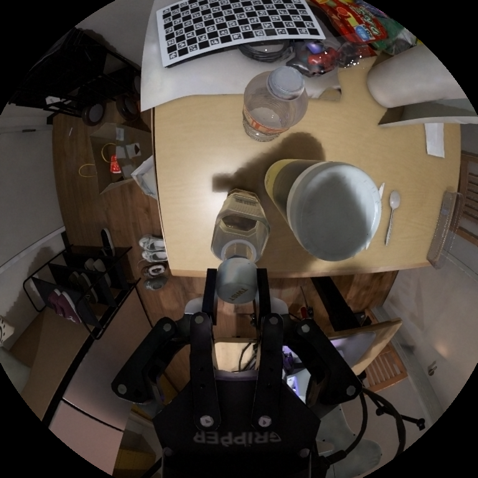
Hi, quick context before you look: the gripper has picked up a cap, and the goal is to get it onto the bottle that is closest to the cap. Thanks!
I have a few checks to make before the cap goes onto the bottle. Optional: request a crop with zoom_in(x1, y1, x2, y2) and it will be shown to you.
zoom_in(210, 230, 310, 330)
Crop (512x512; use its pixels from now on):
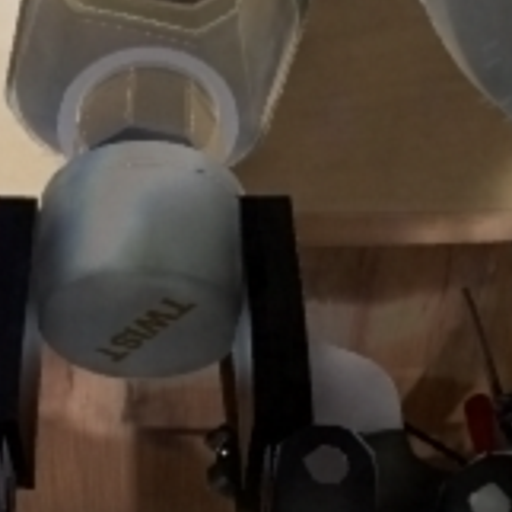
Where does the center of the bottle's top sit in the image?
(144, 191)
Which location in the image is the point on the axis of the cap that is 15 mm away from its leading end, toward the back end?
(141, 292)
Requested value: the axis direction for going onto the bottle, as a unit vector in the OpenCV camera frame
[0.02, -0.41, 0.91]
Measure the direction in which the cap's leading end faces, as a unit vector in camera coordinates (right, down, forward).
[0.01, -0.64, 0.77]
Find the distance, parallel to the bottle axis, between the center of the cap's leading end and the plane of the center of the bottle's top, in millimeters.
6.3 mm
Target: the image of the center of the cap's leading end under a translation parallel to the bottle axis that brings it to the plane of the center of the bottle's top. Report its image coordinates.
(144, 190)
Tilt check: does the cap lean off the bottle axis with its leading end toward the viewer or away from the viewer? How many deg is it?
15.6 deg toward
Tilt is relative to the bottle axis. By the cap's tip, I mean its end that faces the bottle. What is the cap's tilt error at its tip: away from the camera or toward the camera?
The tip is off by 15.6° toward the camera.
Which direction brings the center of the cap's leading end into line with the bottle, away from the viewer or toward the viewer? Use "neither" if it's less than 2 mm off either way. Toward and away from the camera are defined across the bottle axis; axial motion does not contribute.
neither
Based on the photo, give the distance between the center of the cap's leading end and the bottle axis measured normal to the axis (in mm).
0.2
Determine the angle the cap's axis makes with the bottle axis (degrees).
15.6
